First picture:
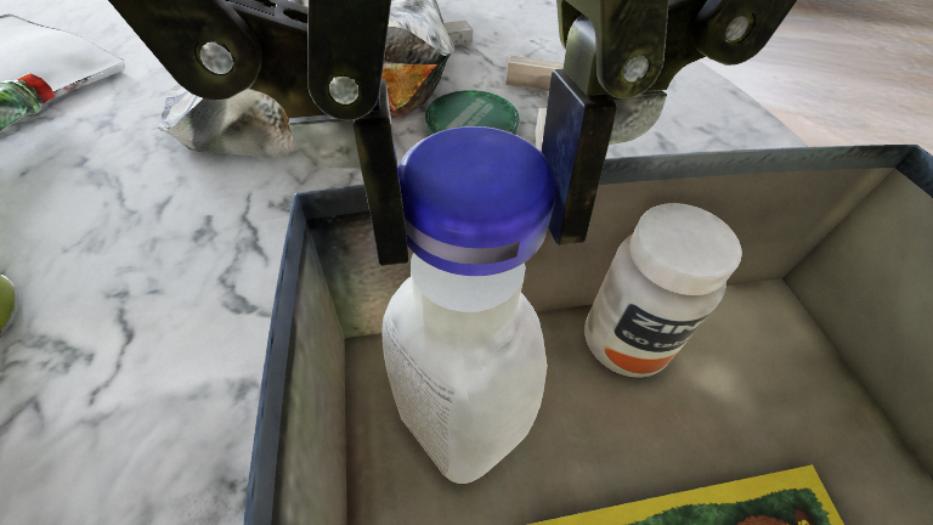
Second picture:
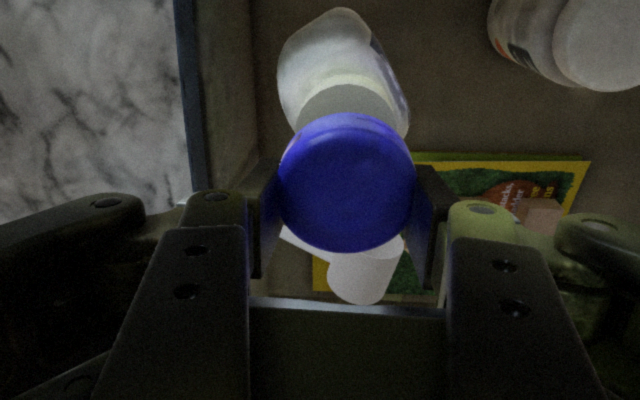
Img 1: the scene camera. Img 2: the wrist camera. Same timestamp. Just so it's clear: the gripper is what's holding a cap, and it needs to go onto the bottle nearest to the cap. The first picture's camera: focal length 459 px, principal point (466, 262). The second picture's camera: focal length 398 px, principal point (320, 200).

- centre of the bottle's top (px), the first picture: (468, 263)
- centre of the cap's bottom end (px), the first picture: (474, 219)
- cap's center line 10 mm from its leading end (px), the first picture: (476, 192)
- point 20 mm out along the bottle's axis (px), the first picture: (470, 220)
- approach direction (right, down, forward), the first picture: [-0.03, 0.62, 0.78]
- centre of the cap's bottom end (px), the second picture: (345, 173)
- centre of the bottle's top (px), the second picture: (345, 135)
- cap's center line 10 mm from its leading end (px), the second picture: (346, 188)
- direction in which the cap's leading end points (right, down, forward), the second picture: [0.05, -0.50, 0.87]
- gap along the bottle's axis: 24.0 mm
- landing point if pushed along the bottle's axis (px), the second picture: (345, 144)
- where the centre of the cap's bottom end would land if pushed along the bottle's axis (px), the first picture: (470, 273)
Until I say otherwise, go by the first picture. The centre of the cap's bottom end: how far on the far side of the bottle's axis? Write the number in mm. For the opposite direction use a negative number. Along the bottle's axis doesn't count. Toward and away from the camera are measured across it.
-3.6
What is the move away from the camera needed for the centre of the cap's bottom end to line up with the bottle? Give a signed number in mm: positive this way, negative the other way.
3.6
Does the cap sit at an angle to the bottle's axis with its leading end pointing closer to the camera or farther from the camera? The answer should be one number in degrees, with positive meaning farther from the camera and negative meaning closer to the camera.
1
